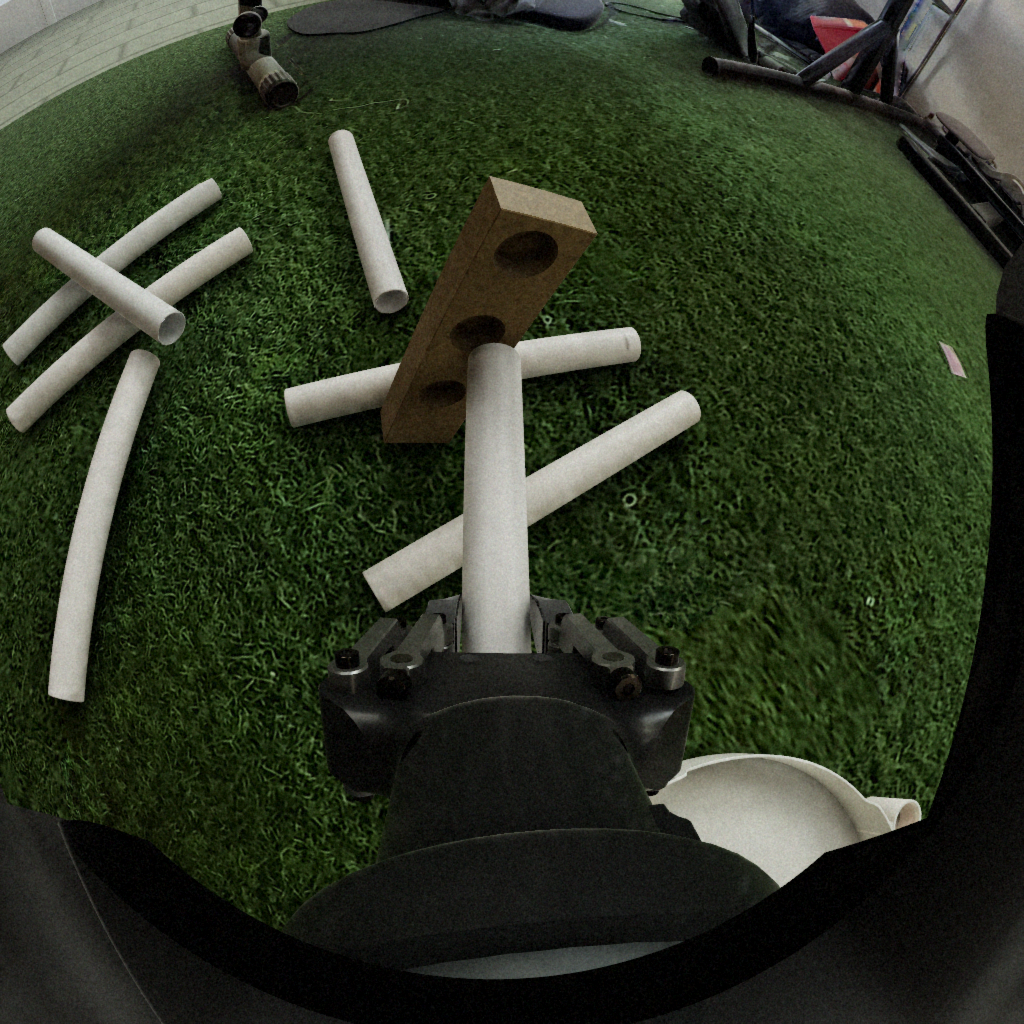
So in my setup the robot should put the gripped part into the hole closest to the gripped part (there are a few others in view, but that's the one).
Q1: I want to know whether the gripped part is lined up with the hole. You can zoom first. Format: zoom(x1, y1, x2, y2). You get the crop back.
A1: zoom(330, 260, 640, 570)
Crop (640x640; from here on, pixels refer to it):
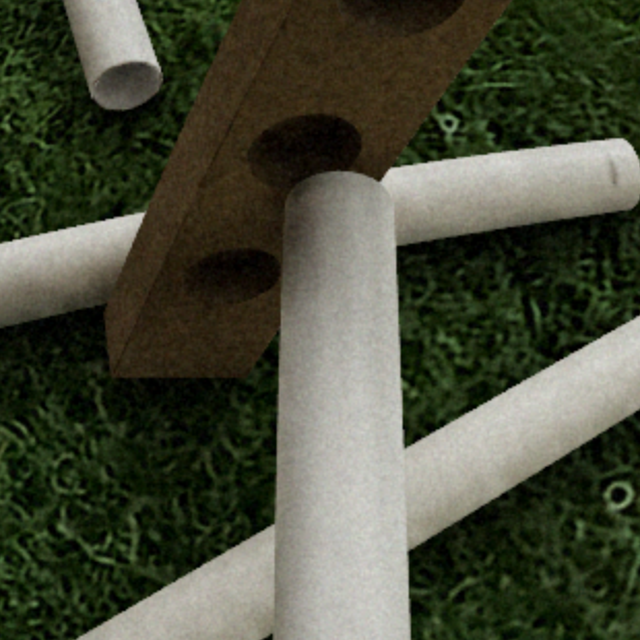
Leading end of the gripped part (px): (339, 207)
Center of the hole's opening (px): (304, 152)
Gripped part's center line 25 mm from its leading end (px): (339, 278)
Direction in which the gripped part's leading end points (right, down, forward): [-0.02, -0.90, 0.43]
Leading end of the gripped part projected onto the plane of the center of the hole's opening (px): (335, 190)
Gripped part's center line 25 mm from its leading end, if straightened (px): (357, 283)

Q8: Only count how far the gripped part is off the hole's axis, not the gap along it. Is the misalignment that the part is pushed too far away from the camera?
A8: Yes

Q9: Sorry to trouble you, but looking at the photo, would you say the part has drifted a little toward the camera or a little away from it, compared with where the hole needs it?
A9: away

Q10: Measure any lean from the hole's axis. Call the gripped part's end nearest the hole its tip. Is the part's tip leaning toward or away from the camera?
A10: It's leaning away from the camera.

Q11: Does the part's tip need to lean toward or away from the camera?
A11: It needs to lean toward the camera.

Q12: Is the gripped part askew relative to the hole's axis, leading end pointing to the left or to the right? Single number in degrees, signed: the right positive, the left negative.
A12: 10

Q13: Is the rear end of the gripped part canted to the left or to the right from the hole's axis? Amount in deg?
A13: 10 deg left
